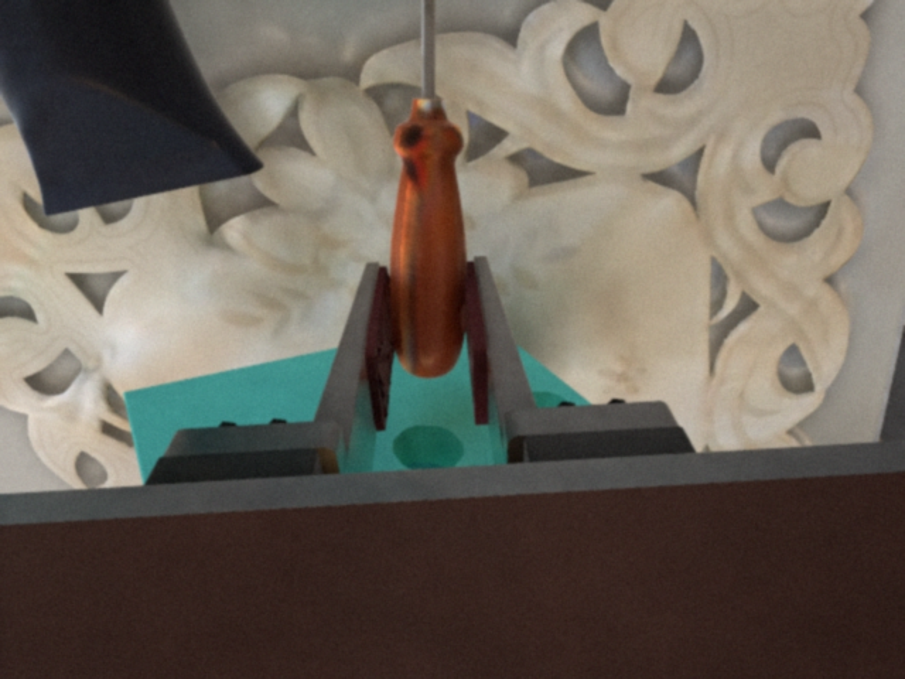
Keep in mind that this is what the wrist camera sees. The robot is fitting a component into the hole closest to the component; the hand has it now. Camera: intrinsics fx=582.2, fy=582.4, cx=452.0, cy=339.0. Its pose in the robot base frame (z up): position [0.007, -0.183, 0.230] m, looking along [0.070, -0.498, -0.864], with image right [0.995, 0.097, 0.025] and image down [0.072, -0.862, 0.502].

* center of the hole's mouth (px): [428, 447]
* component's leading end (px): [428, 372]
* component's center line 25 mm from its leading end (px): [428, 286]
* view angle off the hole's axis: 49°
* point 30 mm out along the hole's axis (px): [436, 365]
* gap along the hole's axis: 28.9 mm
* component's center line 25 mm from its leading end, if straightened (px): [435, 290]
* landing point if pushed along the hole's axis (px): [421, 452]
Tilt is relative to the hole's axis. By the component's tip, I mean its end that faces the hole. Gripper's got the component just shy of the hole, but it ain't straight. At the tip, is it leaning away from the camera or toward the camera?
Toward
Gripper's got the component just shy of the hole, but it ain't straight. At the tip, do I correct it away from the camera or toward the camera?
Away
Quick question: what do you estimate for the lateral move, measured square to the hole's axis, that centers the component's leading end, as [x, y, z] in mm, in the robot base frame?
[2.2, 0.0, -2.4]
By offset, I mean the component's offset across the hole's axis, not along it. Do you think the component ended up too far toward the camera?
Yes
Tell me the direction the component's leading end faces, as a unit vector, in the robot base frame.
[0.08, -0.99, 0.11]
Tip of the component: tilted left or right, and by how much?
Right by 5°
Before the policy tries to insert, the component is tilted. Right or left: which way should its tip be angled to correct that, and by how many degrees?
Left, 5 degrees
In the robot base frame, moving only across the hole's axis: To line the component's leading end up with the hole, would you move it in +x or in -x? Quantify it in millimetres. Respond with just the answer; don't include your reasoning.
2.2 mm +x
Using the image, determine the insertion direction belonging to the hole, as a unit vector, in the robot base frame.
[0.00, -1.00, 0.00]
